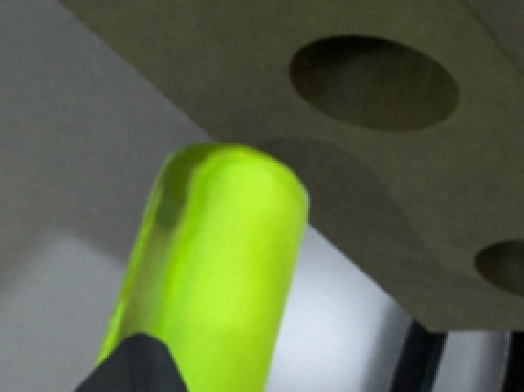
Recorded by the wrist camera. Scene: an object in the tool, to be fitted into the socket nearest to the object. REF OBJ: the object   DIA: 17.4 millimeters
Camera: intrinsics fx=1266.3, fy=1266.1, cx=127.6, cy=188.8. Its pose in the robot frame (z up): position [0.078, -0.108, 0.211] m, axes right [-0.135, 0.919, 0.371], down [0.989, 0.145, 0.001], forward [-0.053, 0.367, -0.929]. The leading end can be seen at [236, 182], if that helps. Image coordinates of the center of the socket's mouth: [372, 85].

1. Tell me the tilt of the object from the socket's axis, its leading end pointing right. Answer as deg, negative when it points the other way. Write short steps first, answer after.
Leading end at [236, 182]
20 mm back along its center line: [191, 338]
If it were straight, that would be at [189, 345]
The difference has a component of 0.5 px right
At about 9.53 px/mm, that's 0.5 / 9.53 = 0.1 mm
Its back end leans asin(0.1 / 20) = 0° that way
=> 0
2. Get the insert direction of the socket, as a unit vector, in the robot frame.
[-0.91, 0.29, -0.28]
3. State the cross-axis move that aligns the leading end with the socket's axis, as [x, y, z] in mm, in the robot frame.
[-1.7, 6.9, 12.6]
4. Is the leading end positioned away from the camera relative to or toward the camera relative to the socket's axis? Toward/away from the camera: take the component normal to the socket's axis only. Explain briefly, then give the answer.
Leading end at [236, 182], socket at [372, 85]
Gap along the axis ≈ 11.4 mm
Pushed straight in, it lands at [260, 98]
Its miss has a component of 39.1 px away from the camera
Scale that way ≈ 4.63 px/mm
Offset = 39.1 / 4.63 = 8.4 mm
=> Away
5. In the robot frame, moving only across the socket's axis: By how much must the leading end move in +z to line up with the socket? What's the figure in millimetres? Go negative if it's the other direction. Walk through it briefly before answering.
Move right ≈ 11.7 mm, along [0.13, 0.87, 0.47]
Move away from the camera ≈ -8.5 mm, along [0.38, 0.39, -0.84]
z: 11.7 × 0.47 + -8.5 × -0.84 = 12.6 mm
=> +12.6
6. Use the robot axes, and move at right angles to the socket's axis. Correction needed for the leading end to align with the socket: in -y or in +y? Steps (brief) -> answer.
Move right ≈ 11.7 mm, along [0.13, 0.87, 0.47]
Move away from the camera ≈ -8.5 mm, along [0.38, 0.39, -0.84]
y: 11.7 × 0.87 + -8.5 × 0.39 = 6.9 mm
=> +y
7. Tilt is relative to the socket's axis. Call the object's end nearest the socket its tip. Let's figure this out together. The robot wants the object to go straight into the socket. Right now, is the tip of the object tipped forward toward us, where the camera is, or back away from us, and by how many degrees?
Back away from us, 6 degrees.
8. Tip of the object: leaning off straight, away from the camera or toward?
Away
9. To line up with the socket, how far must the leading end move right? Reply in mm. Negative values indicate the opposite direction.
+11.7
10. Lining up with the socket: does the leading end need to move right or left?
Right
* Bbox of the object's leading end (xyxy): [163, 136, 310, 224]
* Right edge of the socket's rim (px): [457, 107]
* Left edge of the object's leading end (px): [163, 163]
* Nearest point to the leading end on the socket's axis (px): [350, 175]
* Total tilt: 6°
